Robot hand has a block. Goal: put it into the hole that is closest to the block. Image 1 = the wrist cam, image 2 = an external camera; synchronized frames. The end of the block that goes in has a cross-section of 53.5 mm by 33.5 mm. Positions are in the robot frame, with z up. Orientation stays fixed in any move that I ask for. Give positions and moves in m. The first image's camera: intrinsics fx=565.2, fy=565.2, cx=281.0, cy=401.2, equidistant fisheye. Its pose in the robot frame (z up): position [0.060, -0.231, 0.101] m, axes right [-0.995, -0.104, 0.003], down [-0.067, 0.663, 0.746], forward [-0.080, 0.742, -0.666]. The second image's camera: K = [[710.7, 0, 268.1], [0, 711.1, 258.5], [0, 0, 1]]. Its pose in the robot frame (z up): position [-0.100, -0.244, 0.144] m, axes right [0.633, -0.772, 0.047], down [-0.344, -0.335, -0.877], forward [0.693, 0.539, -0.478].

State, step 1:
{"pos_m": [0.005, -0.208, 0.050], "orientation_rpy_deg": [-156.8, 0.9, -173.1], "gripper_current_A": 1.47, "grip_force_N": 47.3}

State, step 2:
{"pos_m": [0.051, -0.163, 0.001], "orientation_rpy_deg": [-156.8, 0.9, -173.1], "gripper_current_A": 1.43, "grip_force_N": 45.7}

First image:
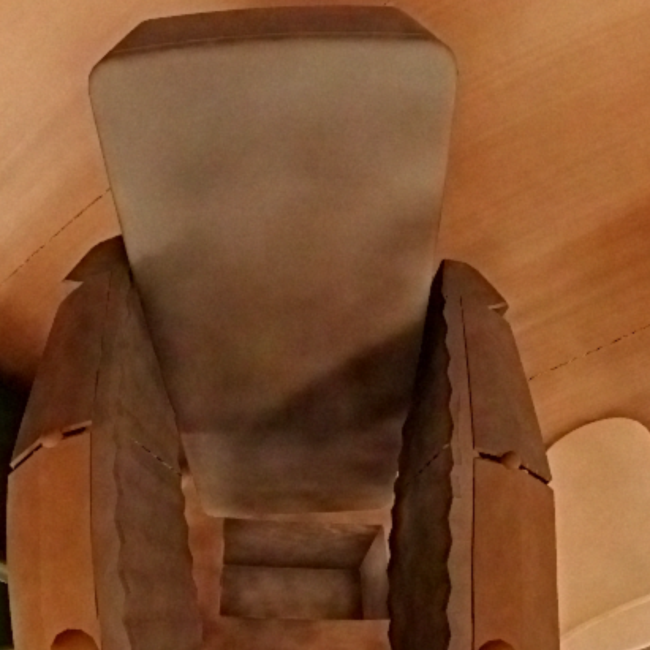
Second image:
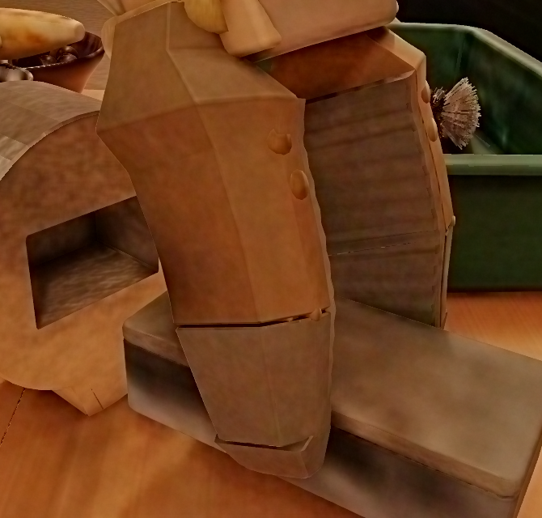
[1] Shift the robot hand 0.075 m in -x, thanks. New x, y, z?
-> [-0.024, -0.163, 0.001]

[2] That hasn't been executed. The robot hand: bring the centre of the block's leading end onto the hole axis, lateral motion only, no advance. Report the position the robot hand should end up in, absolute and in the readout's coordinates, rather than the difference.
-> [0.044, -0.163, 0.021]
